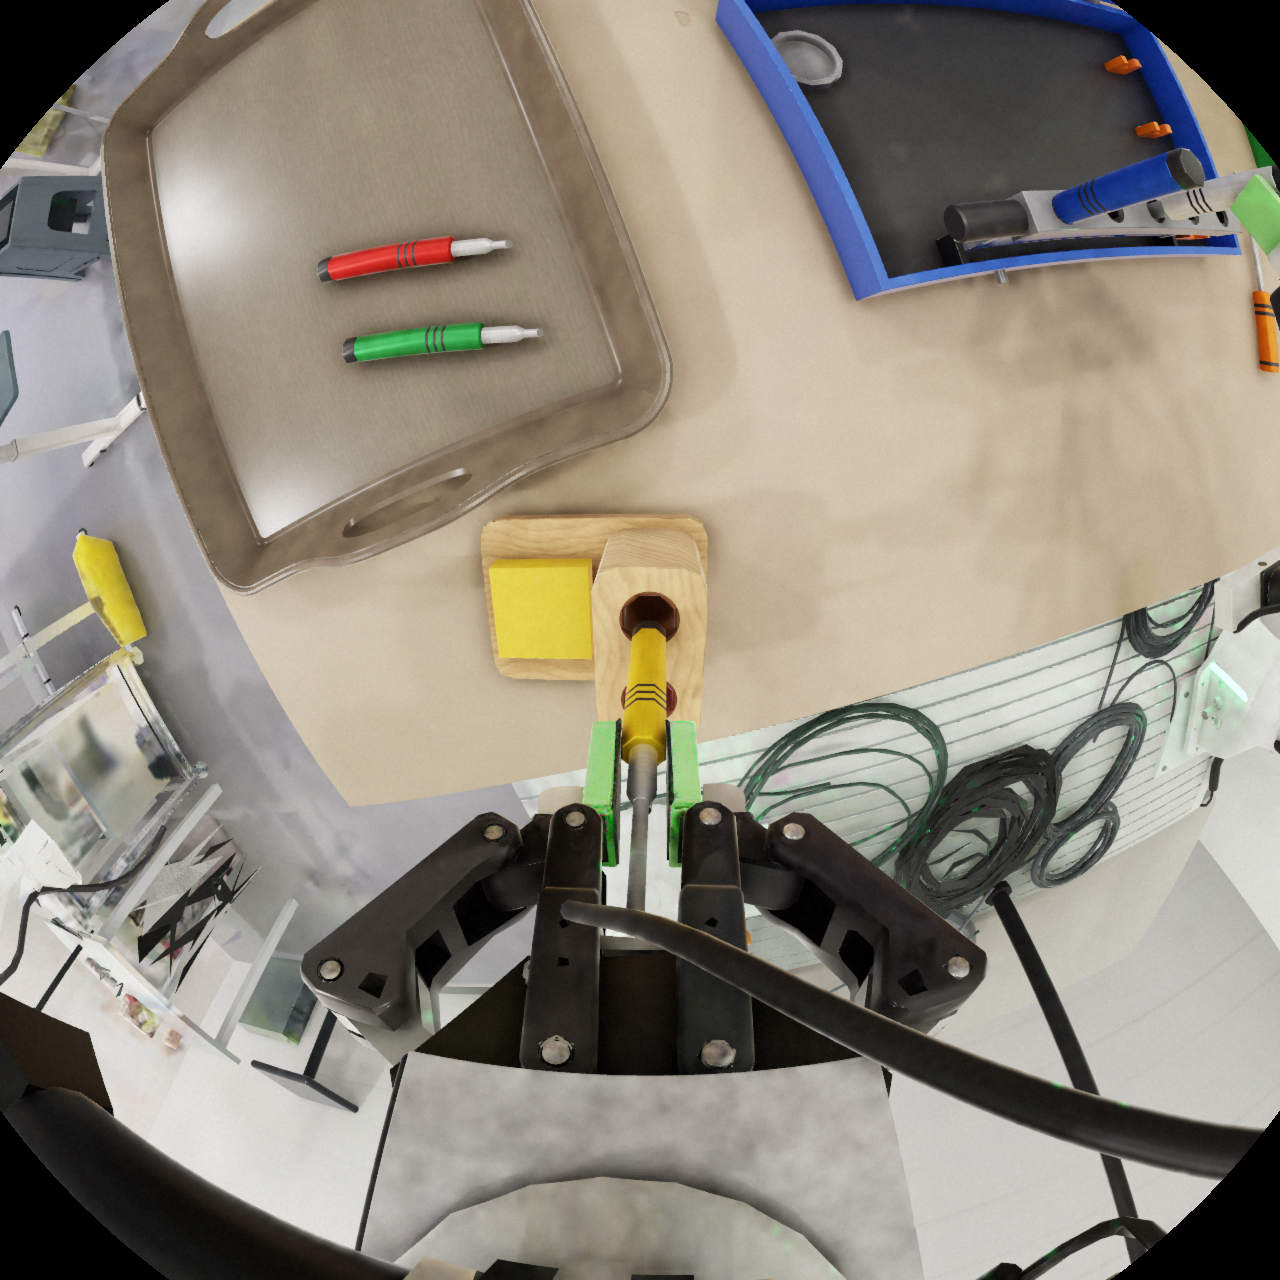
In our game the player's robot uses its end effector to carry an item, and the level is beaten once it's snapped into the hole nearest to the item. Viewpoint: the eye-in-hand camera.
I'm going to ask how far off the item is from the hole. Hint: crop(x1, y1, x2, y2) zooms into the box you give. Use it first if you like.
crop(560, 530, 730, 700)
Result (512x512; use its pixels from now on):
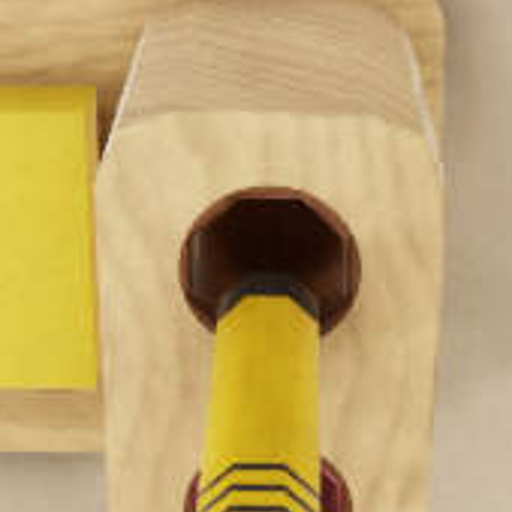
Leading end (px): [268, 313]
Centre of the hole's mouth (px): [269, 270]
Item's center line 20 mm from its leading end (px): [265, 387]
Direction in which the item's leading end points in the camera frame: [0.04, -0.47, 0.88]
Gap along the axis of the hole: 2.1 mm
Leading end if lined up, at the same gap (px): [269, 277]
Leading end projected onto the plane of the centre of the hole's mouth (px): [269, 306]
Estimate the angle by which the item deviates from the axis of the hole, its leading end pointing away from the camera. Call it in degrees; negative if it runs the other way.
-2
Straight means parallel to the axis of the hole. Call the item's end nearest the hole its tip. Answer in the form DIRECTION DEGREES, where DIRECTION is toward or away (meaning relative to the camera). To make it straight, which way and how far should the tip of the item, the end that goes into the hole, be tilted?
away 2
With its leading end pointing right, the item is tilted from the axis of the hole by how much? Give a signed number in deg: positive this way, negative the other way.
0
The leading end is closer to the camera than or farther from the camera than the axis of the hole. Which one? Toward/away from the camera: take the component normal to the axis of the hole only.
Farther
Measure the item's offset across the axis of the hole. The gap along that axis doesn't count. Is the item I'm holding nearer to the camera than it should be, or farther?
It's farther than it should be.
